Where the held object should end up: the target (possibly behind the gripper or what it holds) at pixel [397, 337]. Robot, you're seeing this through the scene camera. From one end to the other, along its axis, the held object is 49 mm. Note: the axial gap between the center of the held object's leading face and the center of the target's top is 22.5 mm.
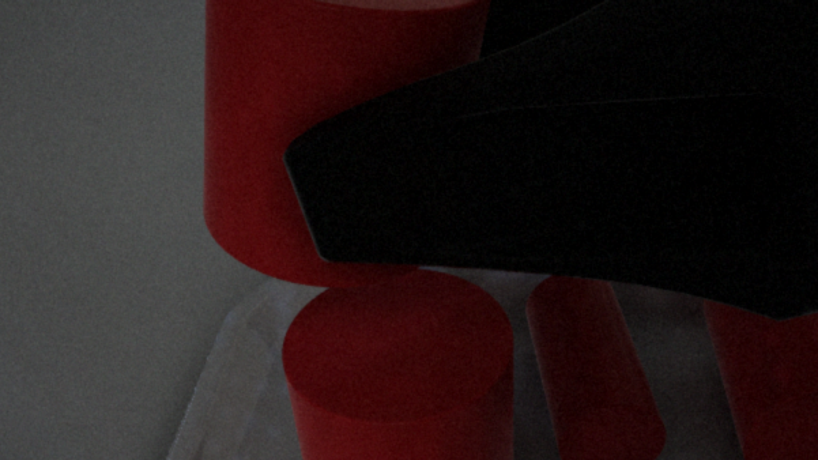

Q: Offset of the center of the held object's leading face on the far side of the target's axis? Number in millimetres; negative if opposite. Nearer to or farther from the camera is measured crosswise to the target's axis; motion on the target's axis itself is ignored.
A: 12
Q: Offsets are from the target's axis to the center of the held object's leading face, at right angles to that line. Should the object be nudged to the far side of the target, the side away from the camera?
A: No
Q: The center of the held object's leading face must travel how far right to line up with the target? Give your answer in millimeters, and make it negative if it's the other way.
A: 11
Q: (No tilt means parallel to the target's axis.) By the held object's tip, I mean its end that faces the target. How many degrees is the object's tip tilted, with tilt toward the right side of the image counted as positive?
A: -12.1°
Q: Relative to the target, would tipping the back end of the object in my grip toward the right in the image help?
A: No
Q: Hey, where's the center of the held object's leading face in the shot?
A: [325, 214]
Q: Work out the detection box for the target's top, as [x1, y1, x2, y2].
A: [280, 267, 512, 423]
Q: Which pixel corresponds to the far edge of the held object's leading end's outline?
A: [321, 154]
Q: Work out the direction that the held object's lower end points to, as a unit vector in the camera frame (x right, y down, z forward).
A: [-0.15, 0.81, 0.57]
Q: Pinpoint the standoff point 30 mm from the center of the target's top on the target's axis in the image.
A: [384, 207]
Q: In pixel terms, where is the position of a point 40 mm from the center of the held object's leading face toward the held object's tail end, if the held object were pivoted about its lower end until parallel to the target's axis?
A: [295, 9]
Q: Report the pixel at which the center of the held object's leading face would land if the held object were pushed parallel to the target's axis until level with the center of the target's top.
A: [339, 306]
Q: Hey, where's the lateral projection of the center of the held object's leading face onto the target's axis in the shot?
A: [387, 242]
